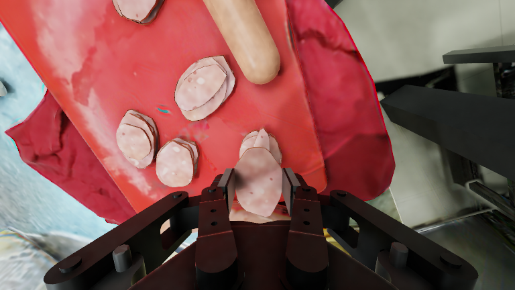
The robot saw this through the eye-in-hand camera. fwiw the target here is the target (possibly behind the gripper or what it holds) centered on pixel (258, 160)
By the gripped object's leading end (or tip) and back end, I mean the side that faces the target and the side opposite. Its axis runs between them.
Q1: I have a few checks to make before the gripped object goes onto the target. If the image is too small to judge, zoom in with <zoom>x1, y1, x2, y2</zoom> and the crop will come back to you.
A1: <zoom>200, 90, 340, 230</zoom>
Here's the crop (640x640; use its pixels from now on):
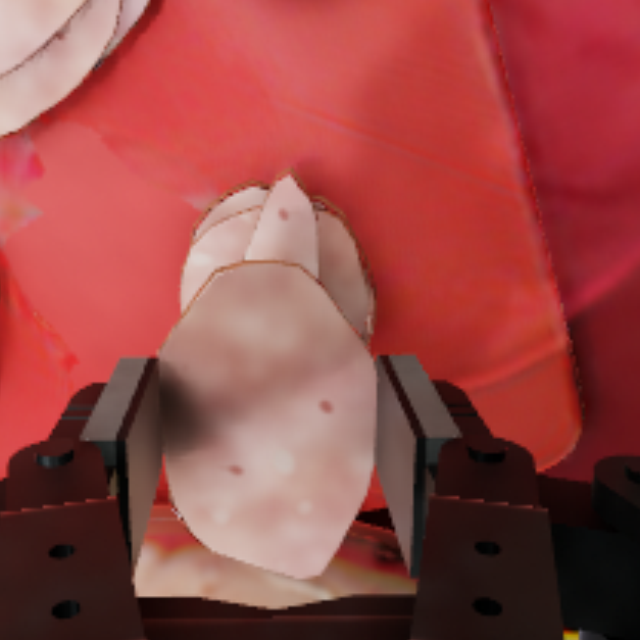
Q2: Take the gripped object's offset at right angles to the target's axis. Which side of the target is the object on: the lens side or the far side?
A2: the lens side
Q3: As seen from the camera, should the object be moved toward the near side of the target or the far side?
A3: far
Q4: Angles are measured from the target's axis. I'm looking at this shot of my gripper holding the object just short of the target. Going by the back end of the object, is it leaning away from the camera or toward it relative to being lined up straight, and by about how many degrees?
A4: Toward the camera, 8.5°
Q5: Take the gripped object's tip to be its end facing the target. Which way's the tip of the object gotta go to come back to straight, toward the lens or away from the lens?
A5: Toward
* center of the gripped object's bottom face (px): (266, 422)
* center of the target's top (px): (267, 324)
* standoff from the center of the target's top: 0.0401 m
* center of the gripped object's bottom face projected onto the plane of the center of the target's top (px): (285, 322)
